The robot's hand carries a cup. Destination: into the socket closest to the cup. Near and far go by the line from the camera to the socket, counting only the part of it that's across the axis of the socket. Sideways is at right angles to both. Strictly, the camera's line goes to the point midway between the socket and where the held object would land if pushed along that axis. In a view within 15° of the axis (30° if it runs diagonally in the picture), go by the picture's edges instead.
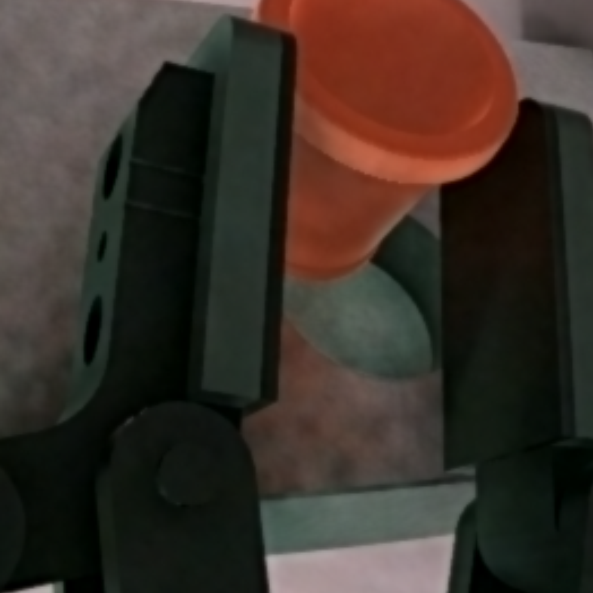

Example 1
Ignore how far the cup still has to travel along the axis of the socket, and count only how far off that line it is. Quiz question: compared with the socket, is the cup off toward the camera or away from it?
Away from it

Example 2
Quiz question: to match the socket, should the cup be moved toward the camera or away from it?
Toward it

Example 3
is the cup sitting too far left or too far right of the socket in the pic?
too far left

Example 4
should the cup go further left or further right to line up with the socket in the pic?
further right
